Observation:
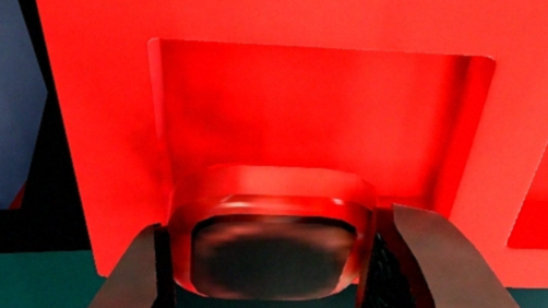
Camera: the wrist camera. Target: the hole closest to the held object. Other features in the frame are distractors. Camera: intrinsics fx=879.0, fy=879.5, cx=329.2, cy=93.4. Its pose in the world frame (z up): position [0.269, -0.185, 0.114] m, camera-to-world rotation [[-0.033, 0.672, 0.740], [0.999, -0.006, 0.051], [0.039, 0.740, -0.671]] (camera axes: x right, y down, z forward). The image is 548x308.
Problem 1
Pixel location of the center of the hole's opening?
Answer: [314, 159]
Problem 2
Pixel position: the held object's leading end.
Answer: [270, 211]
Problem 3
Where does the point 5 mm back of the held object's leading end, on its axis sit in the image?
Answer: [270, 238]
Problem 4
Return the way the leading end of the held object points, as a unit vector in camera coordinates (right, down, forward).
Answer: [-0.03, -0.83, 0.55]
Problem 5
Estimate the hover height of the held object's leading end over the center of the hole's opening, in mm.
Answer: 6.1 mm
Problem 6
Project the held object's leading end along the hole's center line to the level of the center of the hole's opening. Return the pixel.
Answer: [270, 181]
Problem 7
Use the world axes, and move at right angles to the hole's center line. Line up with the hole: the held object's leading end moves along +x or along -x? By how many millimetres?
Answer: -x, 6.2 mm
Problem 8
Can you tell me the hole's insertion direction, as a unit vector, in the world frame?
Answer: [0.00, 0.00, -1.00]
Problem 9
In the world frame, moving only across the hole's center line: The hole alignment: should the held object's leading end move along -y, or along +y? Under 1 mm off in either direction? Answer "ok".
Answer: +y
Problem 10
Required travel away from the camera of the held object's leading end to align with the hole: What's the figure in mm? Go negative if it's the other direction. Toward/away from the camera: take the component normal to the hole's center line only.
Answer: -6.1
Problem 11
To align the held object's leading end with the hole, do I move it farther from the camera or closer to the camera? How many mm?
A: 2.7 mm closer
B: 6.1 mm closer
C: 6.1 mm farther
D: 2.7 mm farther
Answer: B
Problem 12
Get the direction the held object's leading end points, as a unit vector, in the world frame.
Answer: [-0.15, 0.00, -0.99]
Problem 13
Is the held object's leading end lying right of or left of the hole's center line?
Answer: left
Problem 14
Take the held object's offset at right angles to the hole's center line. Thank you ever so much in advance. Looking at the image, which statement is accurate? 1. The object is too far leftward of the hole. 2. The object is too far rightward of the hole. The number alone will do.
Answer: 1
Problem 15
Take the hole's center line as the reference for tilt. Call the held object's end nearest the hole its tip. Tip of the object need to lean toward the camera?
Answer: No
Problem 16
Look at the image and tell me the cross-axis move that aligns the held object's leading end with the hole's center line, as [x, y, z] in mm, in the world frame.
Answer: [-6.2, 7.5, 0.0]
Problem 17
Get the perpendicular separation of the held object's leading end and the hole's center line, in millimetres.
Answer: 9.7 mm
